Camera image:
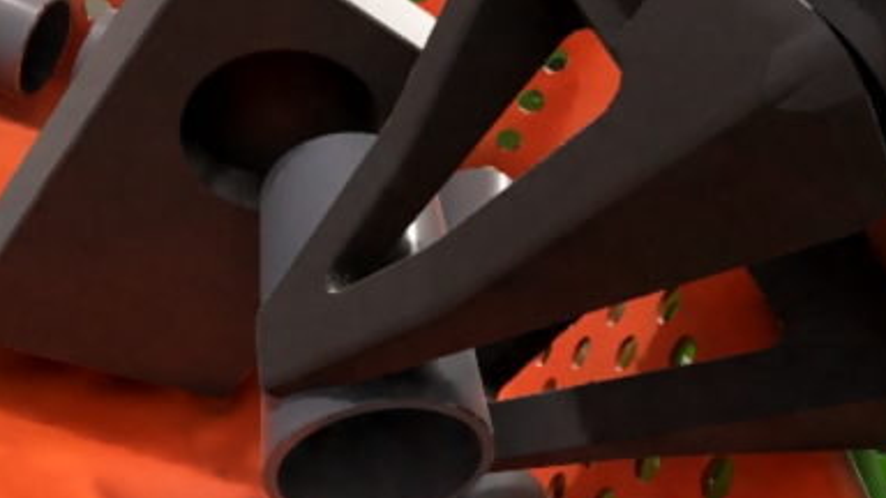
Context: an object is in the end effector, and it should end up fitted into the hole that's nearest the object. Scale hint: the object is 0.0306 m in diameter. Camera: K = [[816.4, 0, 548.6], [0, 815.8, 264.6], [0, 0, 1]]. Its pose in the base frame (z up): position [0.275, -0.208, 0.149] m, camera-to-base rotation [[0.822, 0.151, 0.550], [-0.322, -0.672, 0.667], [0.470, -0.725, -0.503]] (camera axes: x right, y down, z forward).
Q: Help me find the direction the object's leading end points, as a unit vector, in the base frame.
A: [0.07, 1.00, 0.05]

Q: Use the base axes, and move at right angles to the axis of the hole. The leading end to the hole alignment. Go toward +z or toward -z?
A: +z

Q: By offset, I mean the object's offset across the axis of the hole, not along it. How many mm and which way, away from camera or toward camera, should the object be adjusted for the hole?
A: 12.0 mm toward the camera.

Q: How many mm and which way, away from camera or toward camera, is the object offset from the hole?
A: 12.0 mm away from the camera.

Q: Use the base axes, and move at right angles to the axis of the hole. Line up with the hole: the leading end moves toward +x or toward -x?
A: -x

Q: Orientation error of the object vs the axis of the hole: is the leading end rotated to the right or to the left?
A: right

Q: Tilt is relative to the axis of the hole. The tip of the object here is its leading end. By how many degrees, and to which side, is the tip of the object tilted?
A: 4.8° to the right

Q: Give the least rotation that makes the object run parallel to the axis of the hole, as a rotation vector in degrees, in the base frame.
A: [-3, 0, 4]

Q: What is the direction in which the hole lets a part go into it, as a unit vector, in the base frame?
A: [0.00, 1.00, 0.00]

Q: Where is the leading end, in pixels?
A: (350, 202)

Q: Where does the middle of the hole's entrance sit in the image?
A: (286, 137)

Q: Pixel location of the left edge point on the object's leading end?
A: (262, 214)

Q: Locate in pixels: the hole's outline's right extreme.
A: (382, 120)

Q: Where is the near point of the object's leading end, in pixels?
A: (336, 132)

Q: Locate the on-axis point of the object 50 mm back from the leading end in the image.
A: (379, 436)

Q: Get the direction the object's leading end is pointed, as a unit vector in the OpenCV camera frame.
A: [-0.24, -0.70, 0.68]

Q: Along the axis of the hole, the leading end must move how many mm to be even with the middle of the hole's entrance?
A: 5.9 mm

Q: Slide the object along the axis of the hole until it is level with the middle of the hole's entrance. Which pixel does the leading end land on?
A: (345, 182)

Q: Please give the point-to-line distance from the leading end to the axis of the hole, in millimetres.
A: 14.6 mm

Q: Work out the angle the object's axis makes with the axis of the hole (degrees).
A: 4.9 degrees
